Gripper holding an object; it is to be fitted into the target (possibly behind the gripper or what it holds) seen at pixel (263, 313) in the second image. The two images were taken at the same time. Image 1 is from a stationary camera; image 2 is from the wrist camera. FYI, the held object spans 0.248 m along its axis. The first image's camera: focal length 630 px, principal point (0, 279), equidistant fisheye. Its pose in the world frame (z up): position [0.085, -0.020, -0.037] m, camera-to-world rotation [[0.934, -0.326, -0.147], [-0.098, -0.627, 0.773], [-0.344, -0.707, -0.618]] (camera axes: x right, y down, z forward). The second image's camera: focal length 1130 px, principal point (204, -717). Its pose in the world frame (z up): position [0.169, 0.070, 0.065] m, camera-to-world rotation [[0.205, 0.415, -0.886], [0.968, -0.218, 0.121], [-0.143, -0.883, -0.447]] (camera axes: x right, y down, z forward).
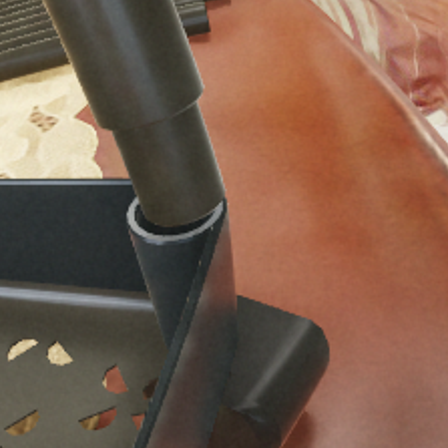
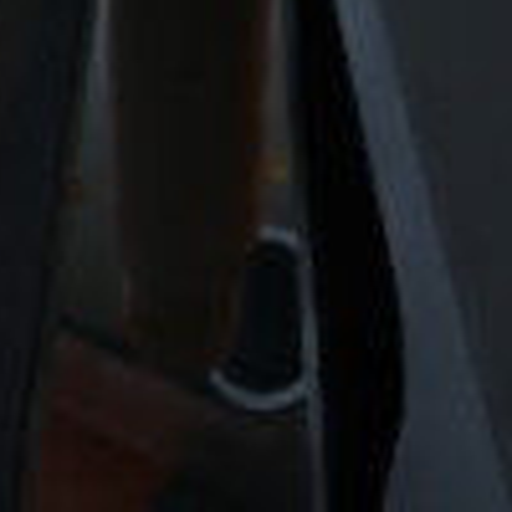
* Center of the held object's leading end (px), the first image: (185, 204)
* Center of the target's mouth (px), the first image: (174, 208)
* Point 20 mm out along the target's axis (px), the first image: (150, 109)
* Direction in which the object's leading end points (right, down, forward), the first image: [0.42, 0.79, 0.45]
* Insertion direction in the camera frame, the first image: [0.34, 0.71, 0.62]
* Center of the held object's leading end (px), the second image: (182, 310)
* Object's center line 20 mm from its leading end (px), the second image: (185, 198)
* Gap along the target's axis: 7.0 mm
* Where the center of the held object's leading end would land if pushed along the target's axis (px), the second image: (191, 338)
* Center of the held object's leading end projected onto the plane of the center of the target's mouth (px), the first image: (192, 237)
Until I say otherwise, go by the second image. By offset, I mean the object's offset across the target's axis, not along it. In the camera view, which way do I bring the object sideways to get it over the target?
To the right
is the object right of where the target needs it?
no
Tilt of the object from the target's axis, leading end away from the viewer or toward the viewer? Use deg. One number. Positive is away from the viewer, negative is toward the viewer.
-3
